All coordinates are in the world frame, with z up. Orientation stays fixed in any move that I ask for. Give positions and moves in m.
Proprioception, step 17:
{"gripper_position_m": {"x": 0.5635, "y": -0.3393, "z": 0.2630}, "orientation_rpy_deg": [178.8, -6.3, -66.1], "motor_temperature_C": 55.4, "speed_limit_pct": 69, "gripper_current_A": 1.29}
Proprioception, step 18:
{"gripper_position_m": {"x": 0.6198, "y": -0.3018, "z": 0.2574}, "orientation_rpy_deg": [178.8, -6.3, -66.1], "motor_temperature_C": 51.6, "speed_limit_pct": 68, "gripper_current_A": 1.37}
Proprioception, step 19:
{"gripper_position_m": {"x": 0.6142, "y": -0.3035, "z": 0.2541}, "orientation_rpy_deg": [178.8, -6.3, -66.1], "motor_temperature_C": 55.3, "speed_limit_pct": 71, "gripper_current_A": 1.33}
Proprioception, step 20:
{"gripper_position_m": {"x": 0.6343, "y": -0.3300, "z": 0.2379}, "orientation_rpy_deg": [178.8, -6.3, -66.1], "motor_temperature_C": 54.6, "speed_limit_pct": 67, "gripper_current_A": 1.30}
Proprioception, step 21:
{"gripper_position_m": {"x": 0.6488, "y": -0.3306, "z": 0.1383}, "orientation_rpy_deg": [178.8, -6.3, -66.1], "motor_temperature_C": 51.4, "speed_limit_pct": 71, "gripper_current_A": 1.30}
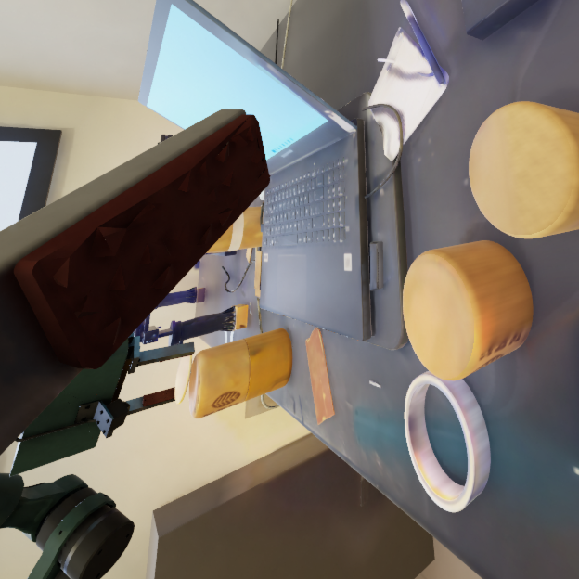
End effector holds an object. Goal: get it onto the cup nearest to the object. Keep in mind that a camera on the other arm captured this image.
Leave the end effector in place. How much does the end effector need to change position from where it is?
{"x": 0.0000, "y": 0.0000, "z": 0.0000}
